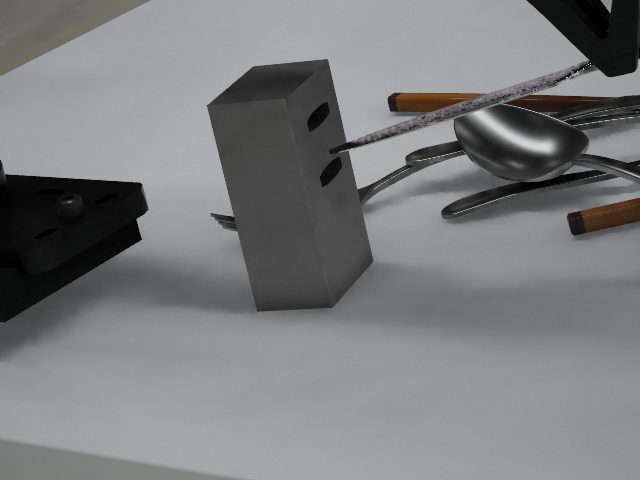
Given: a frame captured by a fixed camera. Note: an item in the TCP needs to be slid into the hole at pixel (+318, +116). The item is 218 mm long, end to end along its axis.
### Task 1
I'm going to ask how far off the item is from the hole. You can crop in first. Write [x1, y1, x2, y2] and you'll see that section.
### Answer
[220, 90, 420, 290]
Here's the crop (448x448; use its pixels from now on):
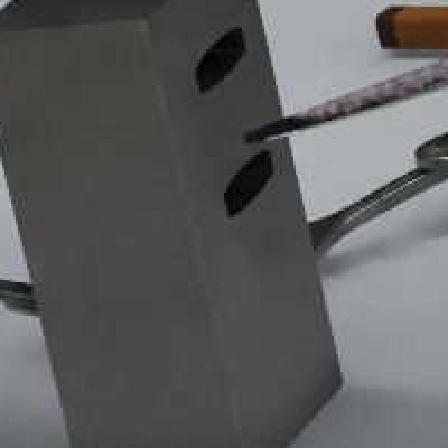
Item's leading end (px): (242, 138)
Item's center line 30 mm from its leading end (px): (398, 89)
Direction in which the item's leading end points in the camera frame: [-0.85, 0.25, 0.46]
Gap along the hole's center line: 6 mm
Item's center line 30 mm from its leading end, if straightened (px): (408, 125)

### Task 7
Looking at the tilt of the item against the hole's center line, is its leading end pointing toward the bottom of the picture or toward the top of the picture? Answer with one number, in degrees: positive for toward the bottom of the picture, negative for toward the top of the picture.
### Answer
12

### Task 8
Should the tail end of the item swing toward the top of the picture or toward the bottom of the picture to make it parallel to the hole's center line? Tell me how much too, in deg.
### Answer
Down, 12°

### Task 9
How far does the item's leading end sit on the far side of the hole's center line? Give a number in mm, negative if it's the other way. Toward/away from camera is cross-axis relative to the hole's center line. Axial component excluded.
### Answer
-6

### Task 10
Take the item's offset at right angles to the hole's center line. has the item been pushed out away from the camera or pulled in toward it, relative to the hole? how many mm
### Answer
pulled in toward the camera, 6 mm

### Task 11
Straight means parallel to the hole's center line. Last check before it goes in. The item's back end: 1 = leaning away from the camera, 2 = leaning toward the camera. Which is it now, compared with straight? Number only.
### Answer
2

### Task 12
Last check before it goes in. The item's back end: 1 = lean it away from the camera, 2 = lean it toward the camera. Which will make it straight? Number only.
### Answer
1
